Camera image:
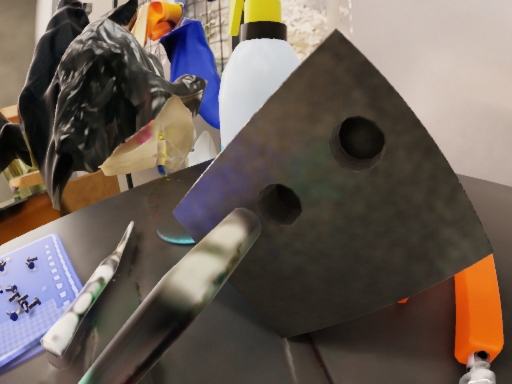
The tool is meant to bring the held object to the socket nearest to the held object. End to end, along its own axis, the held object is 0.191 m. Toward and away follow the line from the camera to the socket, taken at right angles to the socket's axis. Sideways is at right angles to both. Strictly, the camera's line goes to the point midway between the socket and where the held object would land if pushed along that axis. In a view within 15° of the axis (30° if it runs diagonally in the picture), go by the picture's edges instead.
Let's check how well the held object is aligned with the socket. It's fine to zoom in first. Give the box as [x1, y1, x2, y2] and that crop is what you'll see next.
[140, 120, 350, 330]
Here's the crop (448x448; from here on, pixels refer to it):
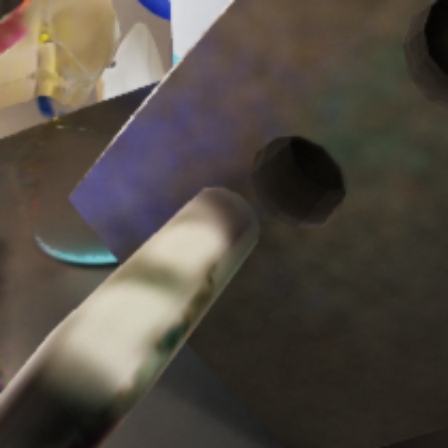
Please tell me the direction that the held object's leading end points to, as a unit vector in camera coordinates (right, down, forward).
[0.44, -0.43, 0.79]
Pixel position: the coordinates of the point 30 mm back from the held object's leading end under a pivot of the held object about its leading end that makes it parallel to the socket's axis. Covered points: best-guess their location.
(81, 345)
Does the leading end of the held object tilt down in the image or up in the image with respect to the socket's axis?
Up
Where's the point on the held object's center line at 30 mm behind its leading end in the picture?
(92, 364)
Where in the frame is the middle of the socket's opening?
(296, 184)
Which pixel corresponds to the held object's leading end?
(225, 220)
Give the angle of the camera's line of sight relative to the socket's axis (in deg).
34°
